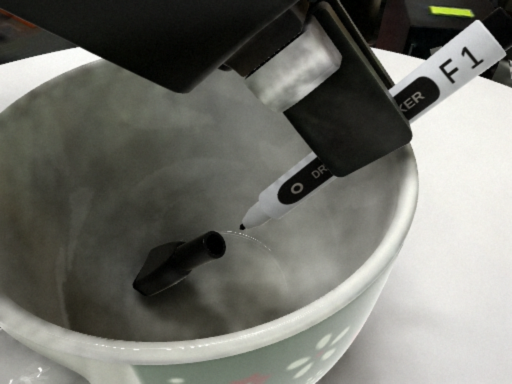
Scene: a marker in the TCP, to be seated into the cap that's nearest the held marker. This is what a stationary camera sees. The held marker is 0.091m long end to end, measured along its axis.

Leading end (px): (239, 229)
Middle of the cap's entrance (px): (215, 244)
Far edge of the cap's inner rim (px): (222, 241)
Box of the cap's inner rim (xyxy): [206, 234, 223, 254]
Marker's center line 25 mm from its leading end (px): (290, 190)
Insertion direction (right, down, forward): [-0.68, 0.36, 0.64]
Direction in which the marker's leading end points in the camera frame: [-0.64, 0.52, 0.56]
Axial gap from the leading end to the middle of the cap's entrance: 12 mm
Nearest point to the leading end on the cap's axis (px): (237, 234)
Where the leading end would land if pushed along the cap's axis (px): (217, 239)
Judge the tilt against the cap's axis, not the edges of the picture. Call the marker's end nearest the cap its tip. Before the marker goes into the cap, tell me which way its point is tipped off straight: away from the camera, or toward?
Toward
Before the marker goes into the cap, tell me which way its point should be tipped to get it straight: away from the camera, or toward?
Away
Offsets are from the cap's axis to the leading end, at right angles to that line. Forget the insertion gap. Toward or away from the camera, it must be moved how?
Toward the camera
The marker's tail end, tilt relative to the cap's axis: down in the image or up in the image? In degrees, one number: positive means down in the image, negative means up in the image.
-10
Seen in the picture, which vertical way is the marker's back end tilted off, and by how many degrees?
Up, 10°
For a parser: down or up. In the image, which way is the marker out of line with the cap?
up
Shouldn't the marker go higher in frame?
No
